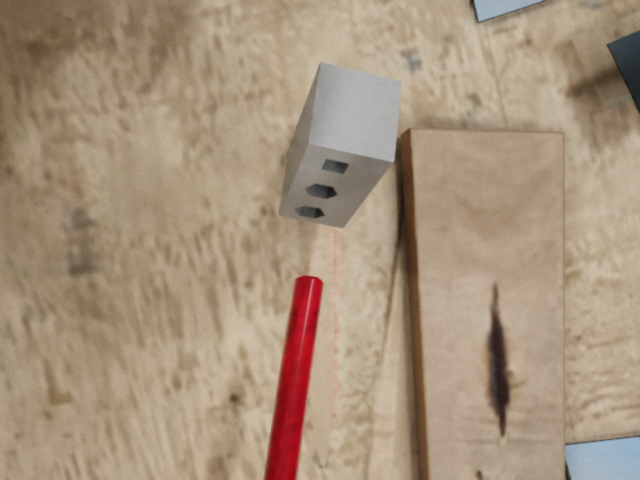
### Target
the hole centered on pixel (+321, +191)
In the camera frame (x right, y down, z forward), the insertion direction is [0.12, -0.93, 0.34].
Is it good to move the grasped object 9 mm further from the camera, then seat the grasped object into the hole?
Not yet. Swing the grasped object's back end 6° nearer to the camera, pivoting on its leading end. Then make that move, and slide it straight in.
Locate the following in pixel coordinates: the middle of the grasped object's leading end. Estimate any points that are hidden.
(309, 277)
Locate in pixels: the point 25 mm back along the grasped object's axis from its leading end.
(297, 358)
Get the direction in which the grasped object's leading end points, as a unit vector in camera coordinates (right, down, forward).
[0.14, -0.96, 0.24]
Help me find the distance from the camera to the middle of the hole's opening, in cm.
20.4 cm
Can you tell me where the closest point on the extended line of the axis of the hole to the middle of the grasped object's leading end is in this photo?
(308, 285)
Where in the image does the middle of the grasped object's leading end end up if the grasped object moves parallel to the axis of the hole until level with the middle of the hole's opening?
(322, 179)
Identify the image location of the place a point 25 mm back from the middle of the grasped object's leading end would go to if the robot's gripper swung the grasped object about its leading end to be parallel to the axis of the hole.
(298, 357)
